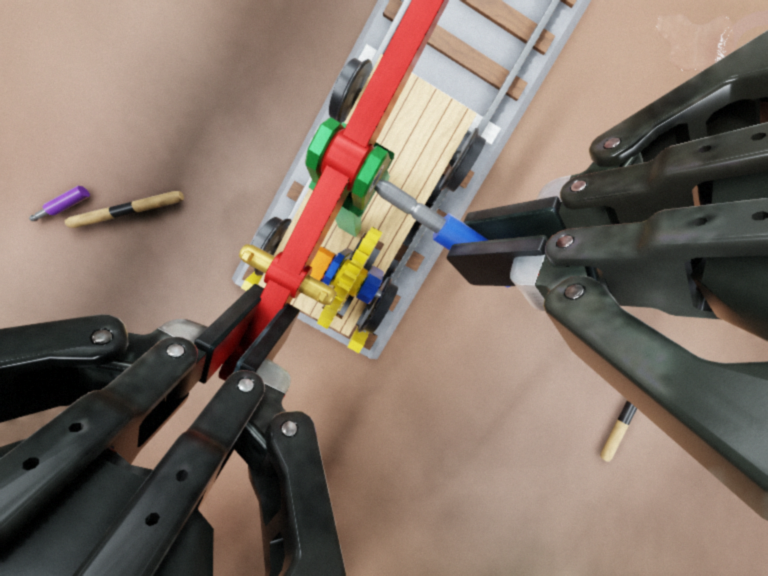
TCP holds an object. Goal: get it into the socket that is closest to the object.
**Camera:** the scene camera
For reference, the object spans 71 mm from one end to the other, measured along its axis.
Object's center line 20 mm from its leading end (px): [418, 211]
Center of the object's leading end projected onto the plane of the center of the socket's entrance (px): [374, 182]
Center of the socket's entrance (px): [376, 178]
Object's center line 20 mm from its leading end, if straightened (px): [419, 209]
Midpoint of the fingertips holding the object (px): [471, 249]
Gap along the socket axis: 1.2 mm
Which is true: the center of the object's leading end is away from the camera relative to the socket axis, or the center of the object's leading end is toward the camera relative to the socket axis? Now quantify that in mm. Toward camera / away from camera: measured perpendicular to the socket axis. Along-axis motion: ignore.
Can't tell exactly from this view: probably between 15.0 mm toward and 2.0 mm away. I'd look again from closer, or from another side.
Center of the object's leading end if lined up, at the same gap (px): [379, 180]
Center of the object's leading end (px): [376, 183]
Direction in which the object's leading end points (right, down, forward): [-0.84, -0.51, -0.18]
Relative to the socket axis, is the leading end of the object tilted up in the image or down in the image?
Up
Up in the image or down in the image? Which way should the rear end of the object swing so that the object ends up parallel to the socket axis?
Up
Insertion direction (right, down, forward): [-0.87, -0.49, -0.08]
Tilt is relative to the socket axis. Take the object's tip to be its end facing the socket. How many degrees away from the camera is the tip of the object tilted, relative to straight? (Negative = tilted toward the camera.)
-5°
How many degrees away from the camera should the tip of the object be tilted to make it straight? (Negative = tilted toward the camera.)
5°
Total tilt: 6 deg
